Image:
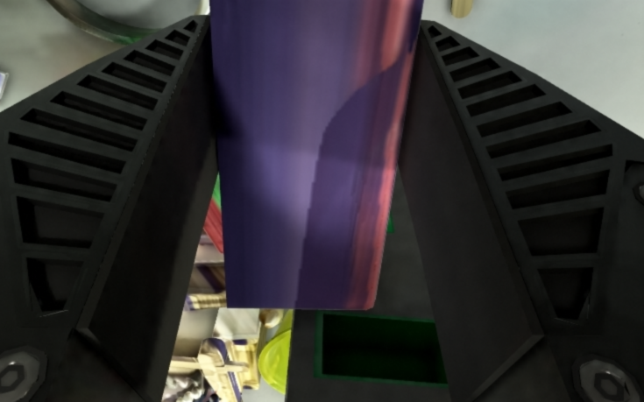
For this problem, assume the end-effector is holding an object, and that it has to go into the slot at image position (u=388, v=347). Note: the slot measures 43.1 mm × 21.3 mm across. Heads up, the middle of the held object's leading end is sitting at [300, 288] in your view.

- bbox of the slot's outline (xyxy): [321, 313, 463, 385]
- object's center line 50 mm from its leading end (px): [309, 135]
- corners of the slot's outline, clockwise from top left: [323, 313], [447, 323], [463, 385], [321, 373]
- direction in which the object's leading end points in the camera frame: [-0.05, 0.84, 0.54]
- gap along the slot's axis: 18.5 mm
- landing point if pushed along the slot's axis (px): [297, 323]
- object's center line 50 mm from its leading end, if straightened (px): [312, 148]
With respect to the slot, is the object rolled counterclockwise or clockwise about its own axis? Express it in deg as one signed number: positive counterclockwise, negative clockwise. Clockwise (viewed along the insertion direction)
5
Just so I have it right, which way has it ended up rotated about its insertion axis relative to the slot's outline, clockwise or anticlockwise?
Anticlockwise
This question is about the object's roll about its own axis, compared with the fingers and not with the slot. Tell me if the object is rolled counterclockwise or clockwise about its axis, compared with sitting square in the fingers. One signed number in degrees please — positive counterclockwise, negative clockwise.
3
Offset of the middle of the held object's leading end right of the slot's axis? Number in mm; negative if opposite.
-30.7
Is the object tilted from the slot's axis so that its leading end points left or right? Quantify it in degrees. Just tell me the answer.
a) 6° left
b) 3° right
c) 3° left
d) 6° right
b
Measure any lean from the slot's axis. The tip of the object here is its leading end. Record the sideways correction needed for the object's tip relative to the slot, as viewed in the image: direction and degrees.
Left, 3°
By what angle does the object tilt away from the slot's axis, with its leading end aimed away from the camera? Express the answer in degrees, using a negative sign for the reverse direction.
-7
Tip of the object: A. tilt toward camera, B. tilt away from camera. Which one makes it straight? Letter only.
B
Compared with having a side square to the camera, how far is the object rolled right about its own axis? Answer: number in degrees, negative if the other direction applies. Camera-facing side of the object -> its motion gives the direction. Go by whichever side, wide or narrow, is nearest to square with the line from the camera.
4
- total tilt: 7°
